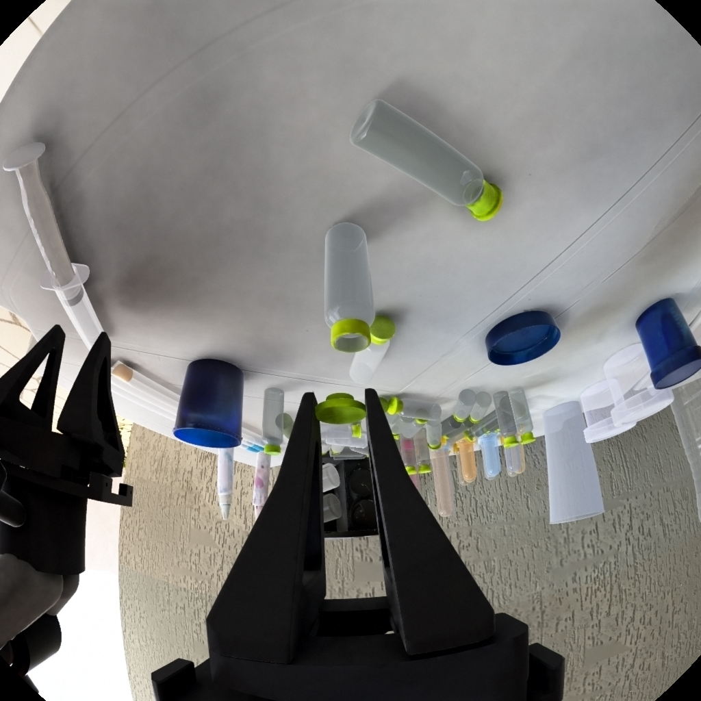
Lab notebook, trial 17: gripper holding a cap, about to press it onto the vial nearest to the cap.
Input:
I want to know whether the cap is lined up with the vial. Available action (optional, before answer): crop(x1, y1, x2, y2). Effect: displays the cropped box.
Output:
crop(280, 290, 430, 440)
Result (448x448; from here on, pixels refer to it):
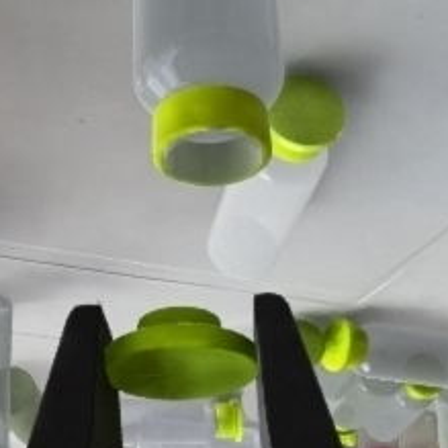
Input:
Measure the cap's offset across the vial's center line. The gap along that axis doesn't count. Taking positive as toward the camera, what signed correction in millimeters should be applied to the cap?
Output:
+5.0 mm
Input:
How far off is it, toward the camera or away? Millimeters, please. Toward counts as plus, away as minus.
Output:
-5.0 mm
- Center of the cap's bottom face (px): x=179, y=322
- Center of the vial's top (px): x=213, y=158
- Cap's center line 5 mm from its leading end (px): x=180, y=363
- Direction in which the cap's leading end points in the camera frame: [-0.05, -0.85, 0.53]
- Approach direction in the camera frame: [-0.05, -0.86, 0.51]
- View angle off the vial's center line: 58 degrees
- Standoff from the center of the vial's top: 1.86 cm
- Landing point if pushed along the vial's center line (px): x=173, y=181
